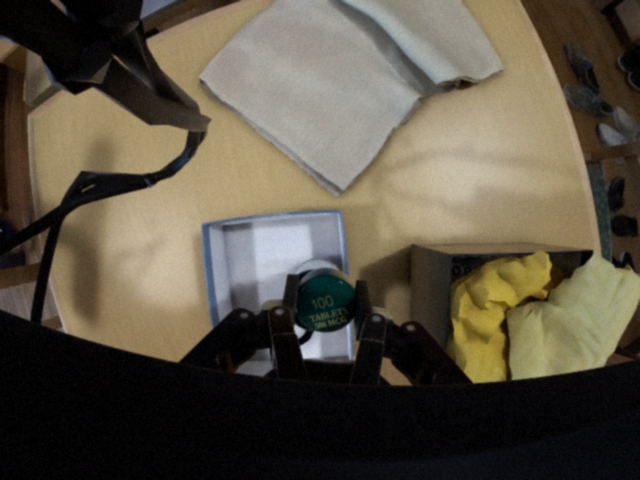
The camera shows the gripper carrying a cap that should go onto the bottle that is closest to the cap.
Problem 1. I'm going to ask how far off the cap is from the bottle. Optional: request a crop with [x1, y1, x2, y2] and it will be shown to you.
[280, 220, 420, 360]
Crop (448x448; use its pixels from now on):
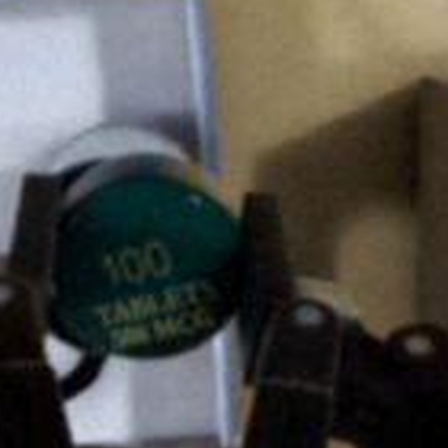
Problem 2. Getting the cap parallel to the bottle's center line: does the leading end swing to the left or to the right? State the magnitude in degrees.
right, 1 degree
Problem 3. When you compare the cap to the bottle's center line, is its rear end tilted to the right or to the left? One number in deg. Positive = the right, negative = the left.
1
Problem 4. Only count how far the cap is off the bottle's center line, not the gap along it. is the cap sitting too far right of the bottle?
yes
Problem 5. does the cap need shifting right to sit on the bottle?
no
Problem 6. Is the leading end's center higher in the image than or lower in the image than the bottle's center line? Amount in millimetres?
higher, 13.2 mm
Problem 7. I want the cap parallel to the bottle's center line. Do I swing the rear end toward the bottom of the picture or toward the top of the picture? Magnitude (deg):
up, 10 degrees
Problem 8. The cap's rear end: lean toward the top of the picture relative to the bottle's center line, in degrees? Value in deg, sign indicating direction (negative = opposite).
-10
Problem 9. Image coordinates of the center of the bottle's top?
(108, 288)
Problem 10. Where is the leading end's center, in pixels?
(146, 240)
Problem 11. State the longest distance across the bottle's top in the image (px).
141 px
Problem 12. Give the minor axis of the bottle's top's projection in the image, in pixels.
133 px
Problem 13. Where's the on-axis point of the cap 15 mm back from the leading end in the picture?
(146, 269)
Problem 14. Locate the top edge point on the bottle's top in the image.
(108, 219)
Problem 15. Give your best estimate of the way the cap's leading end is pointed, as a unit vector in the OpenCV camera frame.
[0.01, -0.23, 0.97]
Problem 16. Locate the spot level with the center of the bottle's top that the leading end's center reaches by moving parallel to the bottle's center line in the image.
(147, 230)
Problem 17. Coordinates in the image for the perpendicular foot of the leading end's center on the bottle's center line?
(106, 299)
